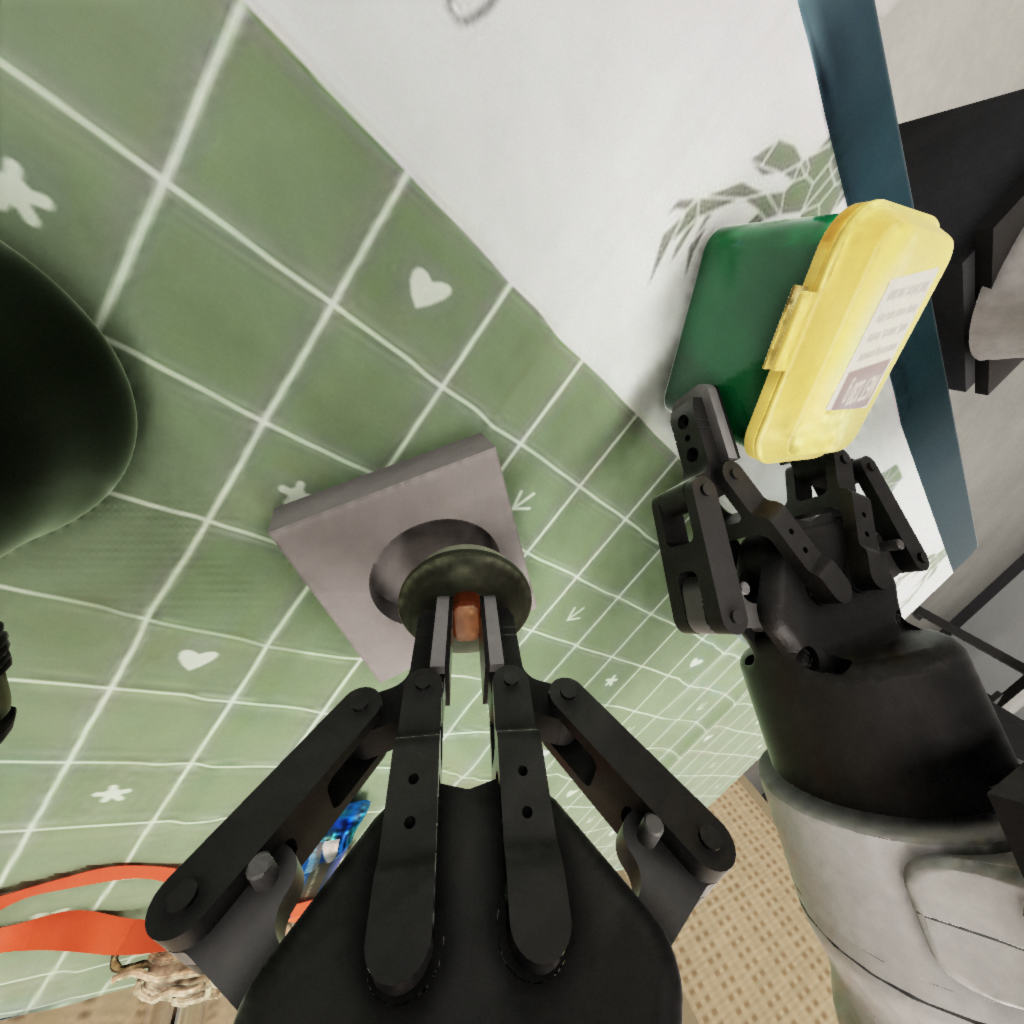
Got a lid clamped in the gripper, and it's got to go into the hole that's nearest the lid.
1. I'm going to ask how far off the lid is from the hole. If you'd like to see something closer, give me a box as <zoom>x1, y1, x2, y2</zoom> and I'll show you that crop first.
<zoom>300, 440, 620, 760</zoom>
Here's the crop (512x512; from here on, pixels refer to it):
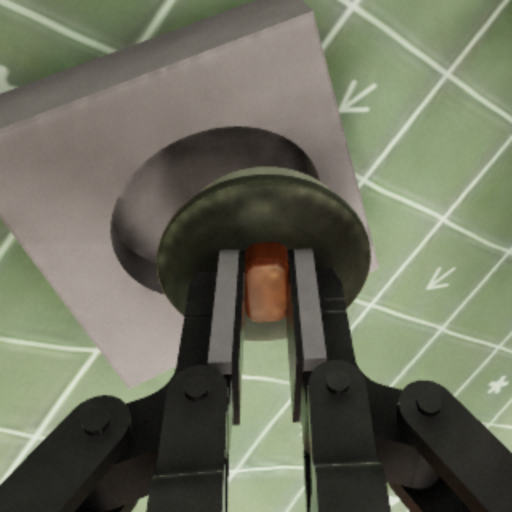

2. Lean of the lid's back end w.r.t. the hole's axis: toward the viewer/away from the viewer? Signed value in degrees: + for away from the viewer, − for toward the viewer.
-5

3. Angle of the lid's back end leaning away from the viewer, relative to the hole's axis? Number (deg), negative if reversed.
-5

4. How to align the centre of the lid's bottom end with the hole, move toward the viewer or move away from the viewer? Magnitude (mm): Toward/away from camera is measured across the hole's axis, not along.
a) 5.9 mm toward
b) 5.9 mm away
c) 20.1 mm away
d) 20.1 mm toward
a

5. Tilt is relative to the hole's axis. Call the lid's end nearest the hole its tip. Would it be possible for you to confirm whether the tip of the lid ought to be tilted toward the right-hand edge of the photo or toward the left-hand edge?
It ought to be tilted toward the left-hand edge.

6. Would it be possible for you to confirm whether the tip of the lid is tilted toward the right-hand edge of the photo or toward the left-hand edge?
It is tilted toward the right-hand edge.

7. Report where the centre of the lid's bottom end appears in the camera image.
[265, 234]

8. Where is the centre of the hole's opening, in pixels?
[222, 218]

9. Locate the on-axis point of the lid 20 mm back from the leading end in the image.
[266, 283]

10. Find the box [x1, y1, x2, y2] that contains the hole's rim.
[110, 126, 321, 298]

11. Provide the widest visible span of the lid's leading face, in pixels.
167 px

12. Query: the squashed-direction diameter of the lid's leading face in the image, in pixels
129 px

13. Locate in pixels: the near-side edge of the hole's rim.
[187, 136]

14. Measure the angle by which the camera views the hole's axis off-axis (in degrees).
40°

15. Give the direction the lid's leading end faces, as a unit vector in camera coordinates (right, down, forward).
[-0.11, -0.49, 0.87]

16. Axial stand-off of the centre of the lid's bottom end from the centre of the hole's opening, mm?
7.6 mm

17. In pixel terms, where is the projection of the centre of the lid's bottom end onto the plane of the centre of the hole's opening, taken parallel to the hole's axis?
[258, 219]

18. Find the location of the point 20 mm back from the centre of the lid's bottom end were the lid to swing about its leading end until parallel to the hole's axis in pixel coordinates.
[286, 281]

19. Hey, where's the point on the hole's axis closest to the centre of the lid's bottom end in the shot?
[228, 234]
